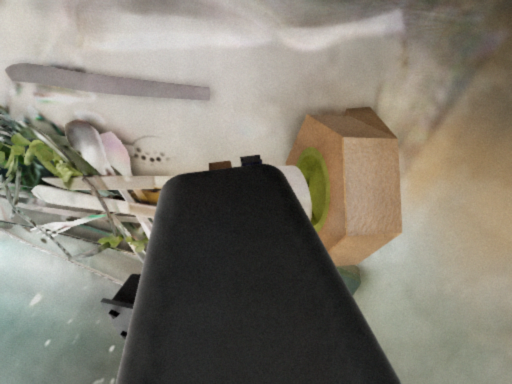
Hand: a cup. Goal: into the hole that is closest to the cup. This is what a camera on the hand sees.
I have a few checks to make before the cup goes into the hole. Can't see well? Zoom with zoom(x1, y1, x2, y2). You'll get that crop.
zoom(240, 100, 400, 260)
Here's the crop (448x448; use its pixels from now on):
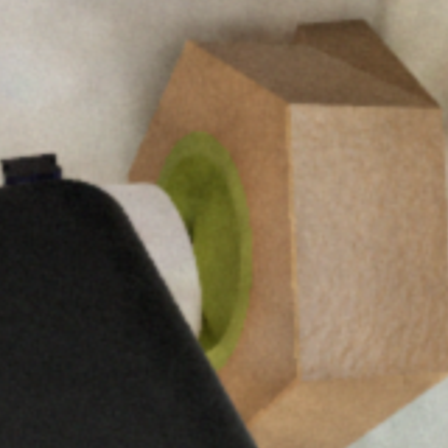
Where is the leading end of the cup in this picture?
[164, 270]
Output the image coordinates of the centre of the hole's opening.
[192, 253]
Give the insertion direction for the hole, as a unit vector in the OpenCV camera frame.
[0.97, -0.02, 0.24]
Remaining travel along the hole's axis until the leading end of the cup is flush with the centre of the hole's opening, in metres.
0.0091 m
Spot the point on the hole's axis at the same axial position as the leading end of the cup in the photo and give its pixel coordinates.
[159, 254]
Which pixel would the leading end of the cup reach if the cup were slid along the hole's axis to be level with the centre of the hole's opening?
[198, 269]
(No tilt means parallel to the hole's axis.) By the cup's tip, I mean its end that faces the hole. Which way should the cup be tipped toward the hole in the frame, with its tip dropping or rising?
dropping
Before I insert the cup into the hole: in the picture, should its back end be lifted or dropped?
Lifted
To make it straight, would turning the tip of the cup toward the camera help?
No
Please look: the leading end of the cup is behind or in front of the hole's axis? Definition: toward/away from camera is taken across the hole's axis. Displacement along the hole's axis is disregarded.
In front
